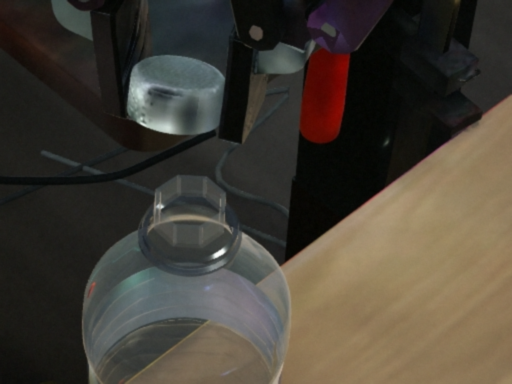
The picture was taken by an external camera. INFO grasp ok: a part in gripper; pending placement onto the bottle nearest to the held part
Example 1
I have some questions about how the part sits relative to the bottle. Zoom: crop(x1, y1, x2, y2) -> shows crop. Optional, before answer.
crop(80, 10, 340, 270)
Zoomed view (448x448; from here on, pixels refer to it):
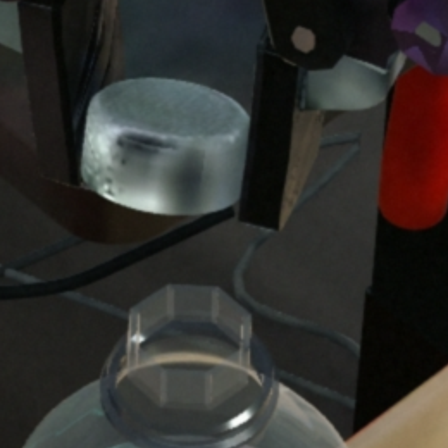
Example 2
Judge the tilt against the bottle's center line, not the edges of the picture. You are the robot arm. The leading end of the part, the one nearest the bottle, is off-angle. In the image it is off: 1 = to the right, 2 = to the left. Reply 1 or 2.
2
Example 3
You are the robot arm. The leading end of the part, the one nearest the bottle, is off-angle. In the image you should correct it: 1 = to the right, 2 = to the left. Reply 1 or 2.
1
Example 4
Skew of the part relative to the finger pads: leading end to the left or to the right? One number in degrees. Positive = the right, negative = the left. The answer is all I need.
-1
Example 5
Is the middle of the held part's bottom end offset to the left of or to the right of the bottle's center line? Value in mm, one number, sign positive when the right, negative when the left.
-4.4
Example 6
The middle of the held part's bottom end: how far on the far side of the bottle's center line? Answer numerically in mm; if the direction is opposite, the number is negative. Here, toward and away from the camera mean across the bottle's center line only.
+4.0
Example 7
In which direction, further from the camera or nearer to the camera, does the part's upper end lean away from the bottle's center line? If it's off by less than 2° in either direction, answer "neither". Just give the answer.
Further
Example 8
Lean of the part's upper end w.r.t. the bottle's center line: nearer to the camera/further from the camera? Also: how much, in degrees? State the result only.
Further, 21°
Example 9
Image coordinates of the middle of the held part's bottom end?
x=162, y=177
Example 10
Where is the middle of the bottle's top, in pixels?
x=189, y=330
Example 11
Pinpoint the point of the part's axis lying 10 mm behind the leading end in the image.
x=170, y=118
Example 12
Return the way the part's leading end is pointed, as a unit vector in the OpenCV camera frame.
[-0.14, 0.88, 0.46]
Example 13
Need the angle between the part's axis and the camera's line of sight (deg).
66°
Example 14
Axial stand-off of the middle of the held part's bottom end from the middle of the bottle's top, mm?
31.5 mm
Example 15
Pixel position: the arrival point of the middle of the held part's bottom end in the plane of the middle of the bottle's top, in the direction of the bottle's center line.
x=162, y=311
